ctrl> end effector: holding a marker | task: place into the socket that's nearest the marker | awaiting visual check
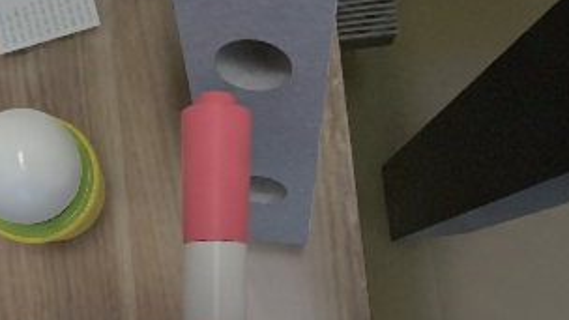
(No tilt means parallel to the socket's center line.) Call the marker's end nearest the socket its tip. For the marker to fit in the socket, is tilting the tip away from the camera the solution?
Yes
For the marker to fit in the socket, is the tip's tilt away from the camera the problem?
No
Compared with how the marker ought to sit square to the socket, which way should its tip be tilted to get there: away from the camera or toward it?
Away from the camera
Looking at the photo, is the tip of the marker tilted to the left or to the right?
To the left.
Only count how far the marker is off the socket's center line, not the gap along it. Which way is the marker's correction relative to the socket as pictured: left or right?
Right
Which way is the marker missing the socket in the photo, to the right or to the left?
It's missing it to the left.
